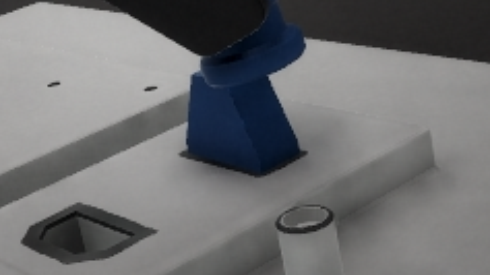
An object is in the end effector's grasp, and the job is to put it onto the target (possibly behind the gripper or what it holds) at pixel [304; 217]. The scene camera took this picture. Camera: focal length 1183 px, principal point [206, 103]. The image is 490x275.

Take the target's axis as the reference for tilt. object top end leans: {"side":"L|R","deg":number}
{"side":"L","deg":9.7}
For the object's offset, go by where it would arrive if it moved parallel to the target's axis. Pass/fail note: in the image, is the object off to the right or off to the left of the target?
Off to the left
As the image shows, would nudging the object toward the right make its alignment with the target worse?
No
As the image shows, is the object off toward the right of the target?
No
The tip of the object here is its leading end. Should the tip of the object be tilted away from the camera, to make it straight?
Yes
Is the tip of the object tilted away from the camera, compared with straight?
No
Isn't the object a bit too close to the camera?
No
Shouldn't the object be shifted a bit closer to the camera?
Yes
